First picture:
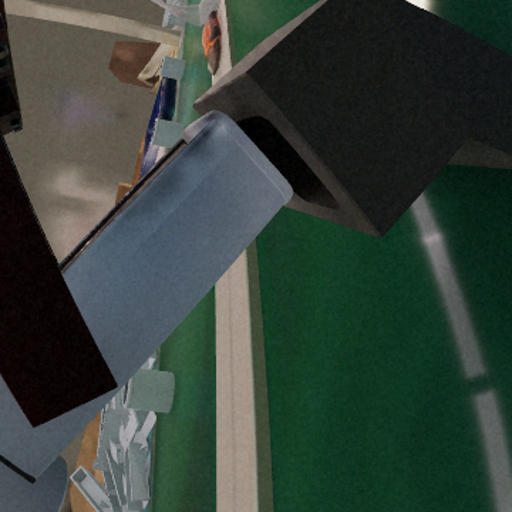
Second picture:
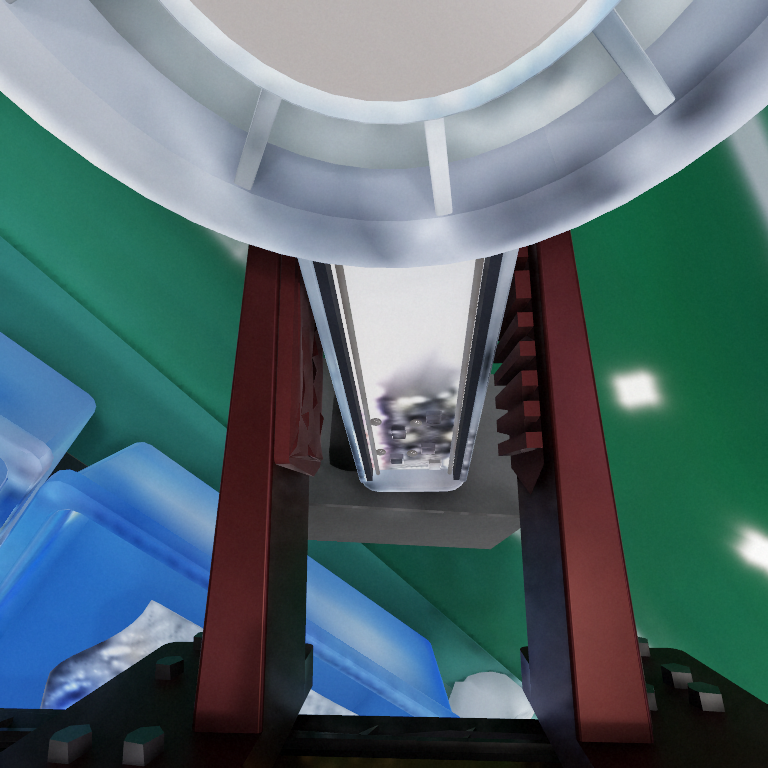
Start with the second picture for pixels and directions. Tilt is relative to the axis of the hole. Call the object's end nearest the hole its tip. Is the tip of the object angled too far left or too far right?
Too far right
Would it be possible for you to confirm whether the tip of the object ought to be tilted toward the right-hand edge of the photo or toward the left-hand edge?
It ought to be tilted toward the left-hand edge.
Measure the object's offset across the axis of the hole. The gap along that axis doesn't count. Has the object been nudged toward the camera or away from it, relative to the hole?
Toward it
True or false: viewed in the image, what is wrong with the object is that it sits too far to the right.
True
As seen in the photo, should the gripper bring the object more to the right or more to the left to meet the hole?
It should bring it more to the left.
